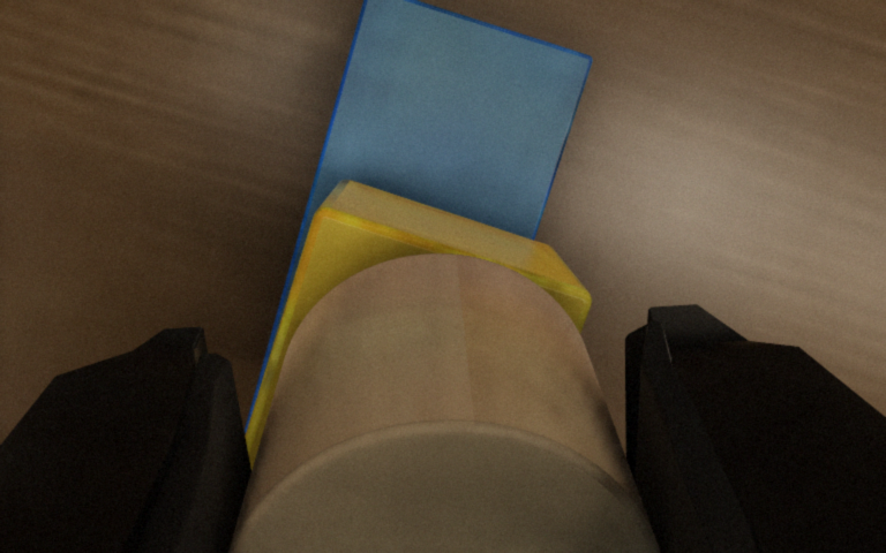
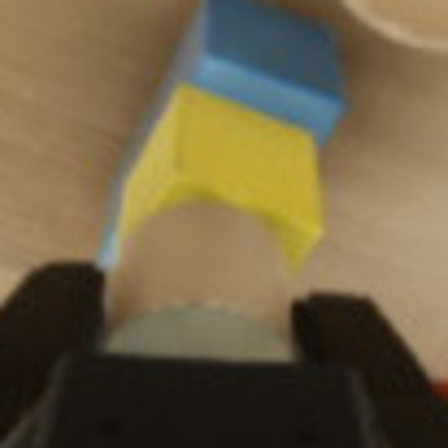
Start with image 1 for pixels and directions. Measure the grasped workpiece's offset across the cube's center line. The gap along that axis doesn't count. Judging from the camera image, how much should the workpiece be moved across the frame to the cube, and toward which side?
2.4 mm toward the left
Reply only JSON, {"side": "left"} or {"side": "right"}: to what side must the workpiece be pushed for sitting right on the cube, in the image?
{"side": "left"}
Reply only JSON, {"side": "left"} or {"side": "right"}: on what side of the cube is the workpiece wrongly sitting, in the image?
{"side": "right"}
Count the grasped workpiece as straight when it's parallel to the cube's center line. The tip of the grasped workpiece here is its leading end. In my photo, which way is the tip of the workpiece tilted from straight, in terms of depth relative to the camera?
Toward the camera
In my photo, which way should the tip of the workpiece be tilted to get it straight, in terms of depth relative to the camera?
Away from the camera
